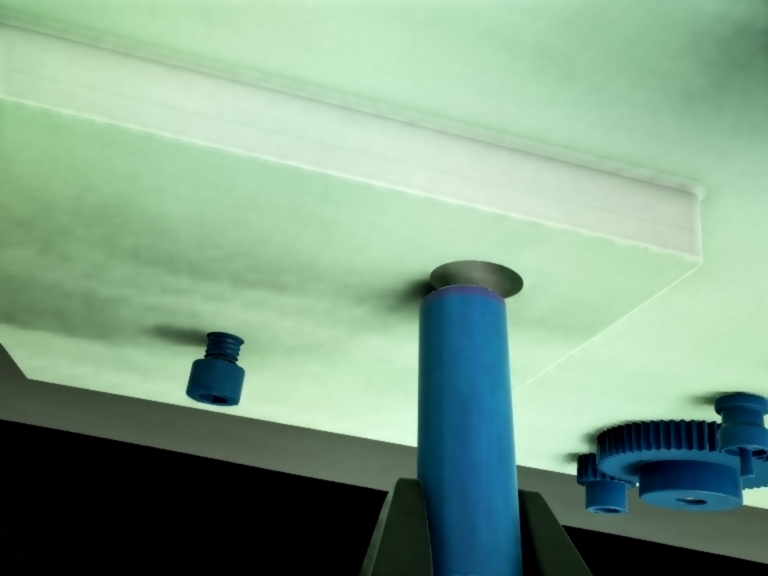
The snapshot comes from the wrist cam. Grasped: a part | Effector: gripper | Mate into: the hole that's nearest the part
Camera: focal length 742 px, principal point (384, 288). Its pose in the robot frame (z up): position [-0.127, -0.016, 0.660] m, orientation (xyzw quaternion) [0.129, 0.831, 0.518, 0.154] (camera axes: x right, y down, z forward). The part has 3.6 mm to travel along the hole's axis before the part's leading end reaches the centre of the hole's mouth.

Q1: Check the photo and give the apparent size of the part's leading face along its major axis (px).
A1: 87

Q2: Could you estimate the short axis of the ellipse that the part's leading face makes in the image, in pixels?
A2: 44

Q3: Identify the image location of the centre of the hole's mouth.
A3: (475, 282)

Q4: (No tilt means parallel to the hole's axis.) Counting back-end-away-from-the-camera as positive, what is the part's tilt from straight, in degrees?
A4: -7 degrees

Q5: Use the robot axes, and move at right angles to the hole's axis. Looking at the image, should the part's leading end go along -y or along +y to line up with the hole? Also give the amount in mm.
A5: 2.3 mm -y

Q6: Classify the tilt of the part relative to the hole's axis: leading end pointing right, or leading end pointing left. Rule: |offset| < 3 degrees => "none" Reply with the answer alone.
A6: left

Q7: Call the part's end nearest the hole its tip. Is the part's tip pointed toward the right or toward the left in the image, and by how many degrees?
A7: Toward the left, 5°

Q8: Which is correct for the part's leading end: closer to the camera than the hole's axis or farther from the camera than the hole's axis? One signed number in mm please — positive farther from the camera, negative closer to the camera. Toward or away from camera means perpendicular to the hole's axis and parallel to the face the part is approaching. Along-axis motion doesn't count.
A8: 3.1

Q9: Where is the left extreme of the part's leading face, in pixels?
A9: (418, 306)

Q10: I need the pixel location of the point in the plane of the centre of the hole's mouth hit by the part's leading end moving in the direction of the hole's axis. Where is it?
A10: (463, 288)

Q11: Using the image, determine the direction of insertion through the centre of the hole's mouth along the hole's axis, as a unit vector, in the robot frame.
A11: [0.00, 0.00, -1.00]

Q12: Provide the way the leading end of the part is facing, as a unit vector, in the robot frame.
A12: [0.13, 0.09, -0.99]

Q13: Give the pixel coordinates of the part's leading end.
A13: (462, 306)

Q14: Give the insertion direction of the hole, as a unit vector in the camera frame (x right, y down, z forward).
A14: [0.12, -0.90, 0.42]

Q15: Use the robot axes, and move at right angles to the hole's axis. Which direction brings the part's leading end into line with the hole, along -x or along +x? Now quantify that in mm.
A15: 2.9 mm -x

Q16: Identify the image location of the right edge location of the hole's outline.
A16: (522, 286)

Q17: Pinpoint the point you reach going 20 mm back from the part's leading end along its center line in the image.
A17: (464, 407)
